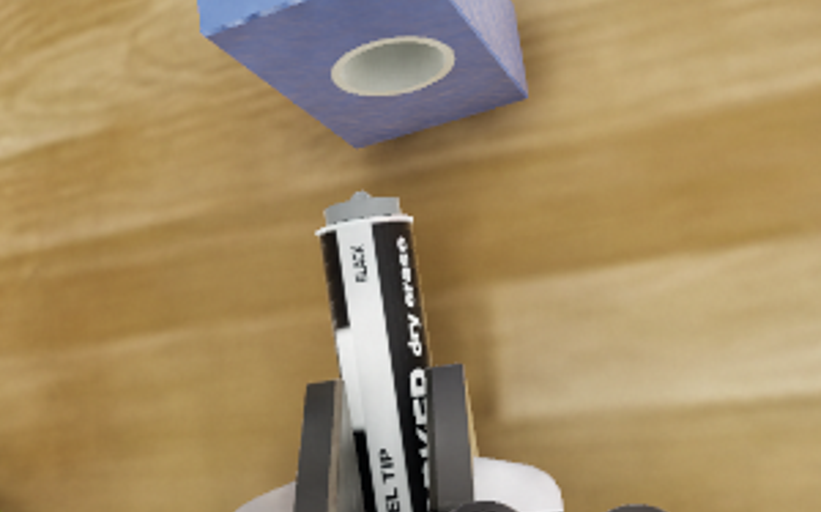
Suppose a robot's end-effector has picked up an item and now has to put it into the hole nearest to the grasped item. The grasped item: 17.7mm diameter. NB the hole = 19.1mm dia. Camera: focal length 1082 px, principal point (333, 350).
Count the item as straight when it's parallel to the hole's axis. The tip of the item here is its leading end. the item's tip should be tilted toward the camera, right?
no
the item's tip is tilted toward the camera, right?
yes
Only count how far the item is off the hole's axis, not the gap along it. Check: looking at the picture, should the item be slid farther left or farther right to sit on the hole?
Farther right
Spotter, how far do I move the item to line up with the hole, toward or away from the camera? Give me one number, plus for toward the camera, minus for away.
+4 mm
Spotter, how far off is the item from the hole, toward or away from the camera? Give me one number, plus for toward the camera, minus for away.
-4 mm
